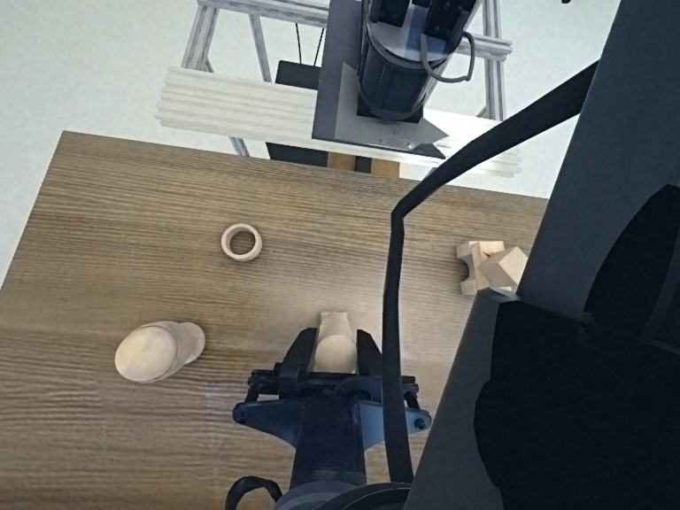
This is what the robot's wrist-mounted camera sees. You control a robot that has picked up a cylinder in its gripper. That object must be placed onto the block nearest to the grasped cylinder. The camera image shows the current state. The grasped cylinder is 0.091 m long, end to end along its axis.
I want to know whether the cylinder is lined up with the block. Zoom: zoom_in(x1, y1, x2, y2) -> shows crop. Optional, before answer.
zoom_in(270, 240, 430, 400)
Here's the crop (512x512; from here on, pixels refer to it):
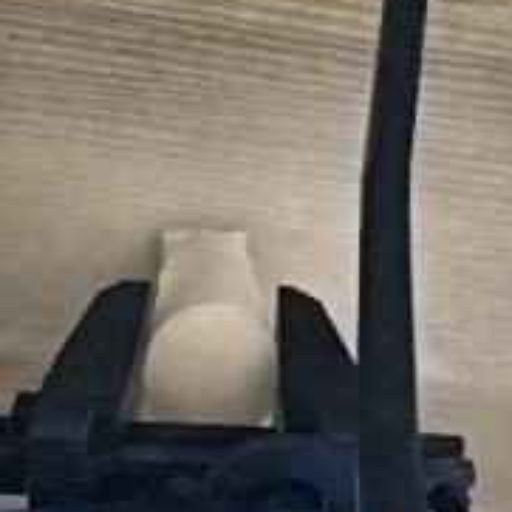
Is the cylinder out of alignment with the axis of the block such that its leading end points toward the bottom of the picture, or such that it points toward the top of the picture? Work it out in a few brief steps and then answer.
Leading end at (207, 278)
50 mm back along its center line: (208, 321)
If it were straight, that would be at (222, 293)
The difference has a component of 27.3 px toward the bottom of the picture
At about 3.94 px/mm, that's 27.3 / 3.94 = 6.9 mm
Its rear end leans asin(6.9 / 50) = 8° that way, so its leading end points toward the top of the picture
Answer: Up
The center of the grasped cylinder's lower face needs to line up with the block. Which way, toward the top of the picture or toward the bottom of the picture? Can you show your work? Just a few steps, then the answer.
Leading end at (207, 278), block at (201, 321)
Gap along the axis ≈ 11.4 mm
Pushed straight on, it lands at (204, 275)
Its miss has a component of 45.9 px toward the top of the picture
Scale that way ≈ 3.06 px/mm
Offset = 45.9 / 3.06 = 15.0 mm
Answer: Down
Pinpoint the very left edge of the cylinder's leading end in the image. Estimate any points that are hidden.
(162, 277)
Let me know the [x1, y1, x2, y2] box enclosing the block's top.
[152, 228, 248, 417]
